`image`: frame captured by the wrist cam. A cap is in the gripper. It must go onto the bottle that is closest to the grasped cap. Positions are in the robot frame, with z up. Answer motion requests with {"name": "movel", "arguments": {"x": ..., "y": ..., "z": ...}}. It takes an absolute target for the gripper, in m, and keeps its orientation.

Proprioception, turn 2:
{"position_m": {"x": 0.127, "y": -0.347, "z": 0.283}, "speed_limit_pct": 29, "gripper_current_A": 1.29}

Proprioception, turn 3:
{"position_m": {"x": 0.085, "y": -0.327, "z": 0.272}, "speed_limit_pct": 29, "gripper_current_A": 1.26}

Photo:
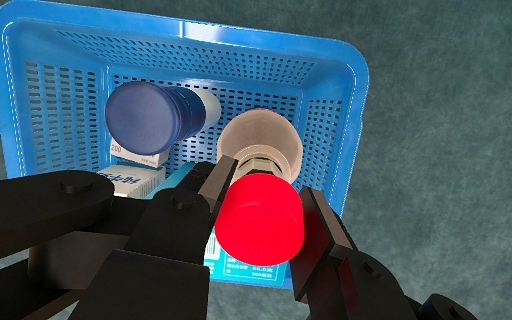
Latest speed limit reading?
29%

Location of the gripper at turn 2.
{"x": 0.127, "y": -0.347, "z": 0.283}
